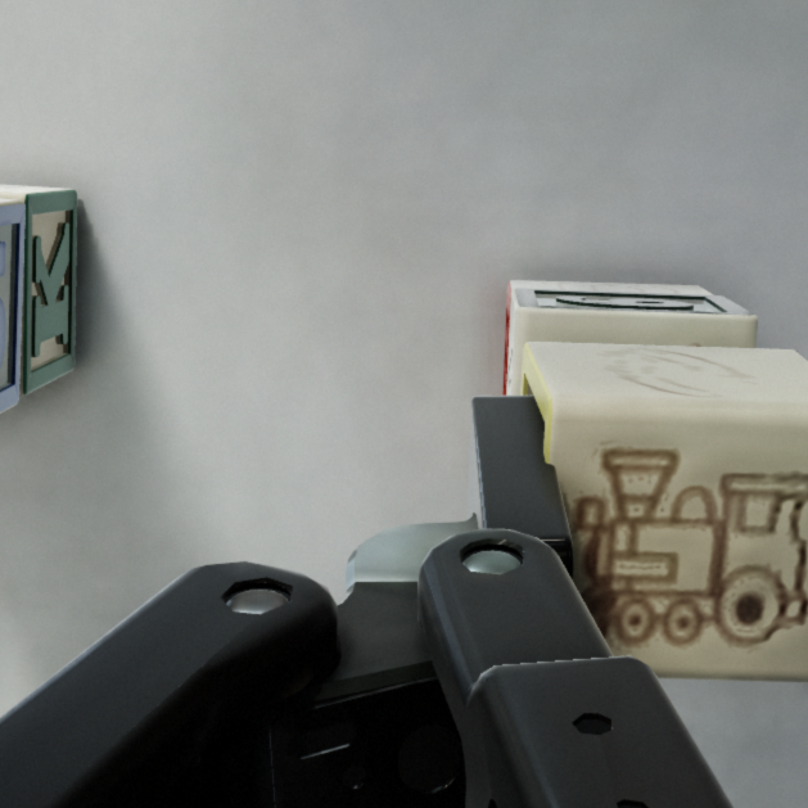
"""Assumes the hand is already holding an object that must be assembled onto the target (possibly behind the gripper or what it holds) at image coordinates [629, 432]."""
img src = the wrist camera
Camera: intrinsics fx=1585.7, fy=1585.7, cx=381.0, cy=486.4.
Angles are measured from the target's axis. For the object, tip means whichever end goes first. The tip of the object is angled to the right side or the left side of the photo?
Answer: It is angled to the left side.

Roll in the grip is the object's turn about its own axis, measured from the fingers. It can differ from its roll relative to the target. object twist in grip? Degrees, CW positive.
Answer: +2°

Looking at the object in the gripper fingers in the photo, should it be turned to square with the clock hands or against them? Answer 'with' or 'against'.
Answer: against

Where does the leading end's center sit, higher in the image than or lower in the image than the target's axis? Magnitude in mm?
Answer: 0.2 mm lower

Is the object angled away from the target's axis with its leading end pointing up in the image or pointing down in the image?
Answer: up

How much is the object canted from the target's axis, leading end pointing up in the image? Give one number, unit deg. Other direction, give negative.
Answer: 5
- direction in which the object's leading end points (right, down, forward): [0.00, -0.28, 0.96]
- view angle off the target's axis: 11°
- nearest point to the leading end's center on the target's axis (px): [646, 463]
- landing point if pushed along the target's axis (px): [631, 434]
